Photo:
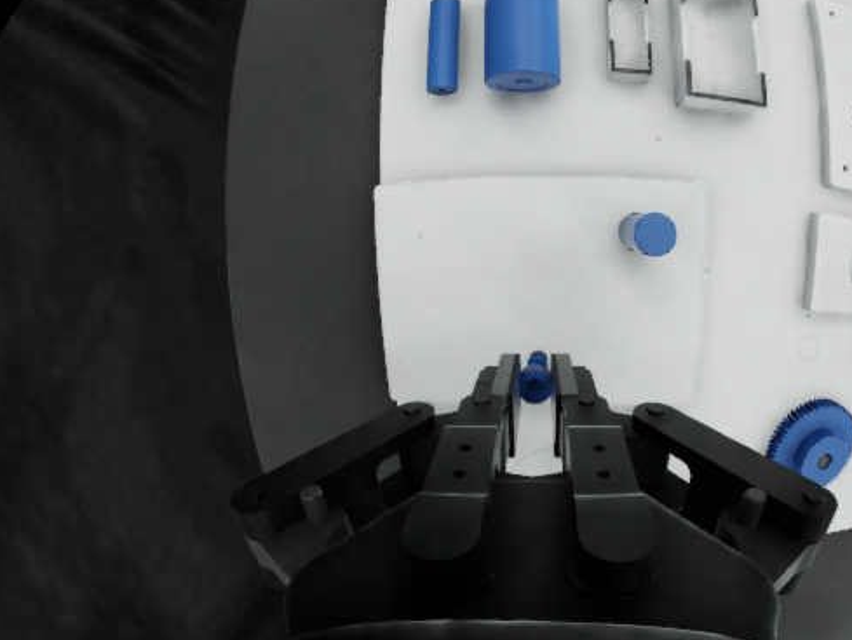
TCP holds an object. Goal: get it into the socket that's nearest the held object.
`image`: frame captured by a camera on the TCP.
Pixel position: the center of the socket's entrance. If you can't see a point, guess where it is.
(538, 360)
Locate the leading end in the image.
(537, 362)
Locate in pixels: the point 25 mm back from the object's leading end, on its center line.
(535, 384)
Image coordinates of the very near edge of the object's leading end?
(539, 353)
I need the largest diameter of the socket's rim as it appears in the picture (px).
19 px
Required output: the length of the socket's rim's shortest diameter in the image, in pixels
18 px
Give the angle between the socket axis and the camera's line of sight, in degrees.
19°
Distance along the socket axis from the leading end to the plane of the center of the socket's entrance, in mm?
Hard to tell from this far: roughly 10 to 31 mm. A closer look would settle it.
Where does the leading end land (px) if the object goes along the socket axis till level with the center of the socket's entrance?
(540, 348)
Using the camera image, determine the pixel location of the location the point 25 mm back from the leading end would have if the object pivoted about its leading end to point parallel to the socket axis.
(534, 385)
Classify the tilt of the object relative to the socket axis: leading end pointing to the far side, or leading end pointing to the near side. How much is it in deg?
Far side, 1°
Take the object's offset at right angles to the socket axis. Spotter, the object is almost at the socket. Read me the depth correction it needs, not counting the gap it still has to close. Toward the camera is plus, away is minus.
-5.7 mm
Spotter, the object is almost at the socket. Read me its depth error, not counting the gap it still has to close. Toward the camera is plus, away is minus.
+5.7 mm
